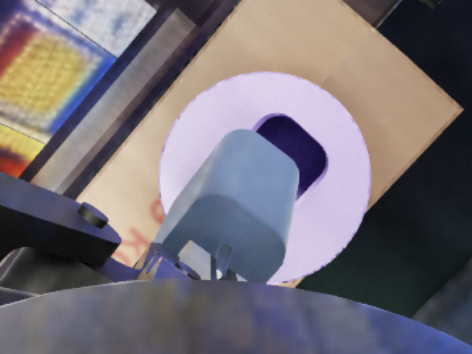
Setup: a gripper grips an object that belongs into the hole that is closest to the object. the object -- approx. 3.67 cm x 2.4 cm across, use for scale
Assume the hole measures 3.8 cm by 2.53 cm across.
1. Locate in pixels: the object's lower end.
(233, 193)
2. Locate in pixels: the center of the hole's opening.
(262, 180)
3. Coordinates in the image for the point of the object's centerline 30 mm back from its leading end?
(217, 240)
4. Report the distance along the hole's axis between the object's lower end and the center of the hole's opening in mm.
Unclear from nearly end-on: about 0 to 25 mm. A look from the side would settle it.
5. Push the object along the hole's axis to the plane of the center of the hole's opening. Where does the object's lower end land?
(239, 189)
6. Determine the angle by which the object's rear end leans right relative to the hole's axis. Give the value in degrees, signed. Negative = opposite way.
-2.9
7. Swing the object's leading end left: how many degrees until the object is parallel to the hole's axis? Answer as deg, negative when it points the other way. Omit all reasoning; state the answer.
2.9
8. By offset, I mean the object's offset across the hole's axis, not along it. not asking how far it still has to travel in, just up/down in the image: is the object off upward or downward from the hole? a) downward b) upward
a
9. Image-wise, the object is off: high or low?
Low
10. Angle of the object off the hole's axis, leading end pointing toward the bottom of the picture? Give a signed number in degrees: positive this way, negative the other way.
-18.3
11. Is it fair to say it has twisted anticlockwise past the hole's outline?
Yes
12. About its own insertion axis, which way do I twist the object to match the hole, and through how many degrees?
Clockwise, through 4.0 degrees.
